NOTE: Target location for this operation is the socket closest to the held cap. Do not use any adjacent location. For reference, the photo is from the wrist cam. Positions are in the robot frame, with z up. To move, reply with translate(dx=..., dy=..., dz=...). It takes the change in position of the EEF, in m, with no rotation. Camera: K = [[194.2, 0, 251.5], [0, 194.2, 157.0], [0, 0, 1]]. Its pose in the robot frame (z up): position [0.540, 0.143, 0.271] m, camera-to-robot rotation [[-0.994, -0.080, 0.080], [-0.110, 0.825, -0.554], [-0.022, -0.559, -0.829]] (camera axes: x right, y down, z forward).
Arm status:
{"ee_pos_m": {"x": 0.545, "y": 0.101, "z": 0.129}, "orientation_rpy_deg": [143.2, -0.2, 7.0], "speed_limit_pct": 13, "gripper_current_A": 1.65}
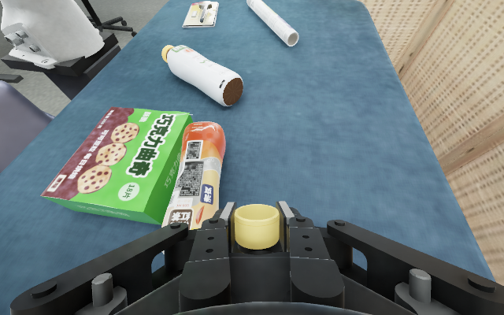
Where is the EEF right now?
{"x": 0.545, "y": 0.101, "z": 0.129}
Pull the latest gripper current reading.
1.65 A
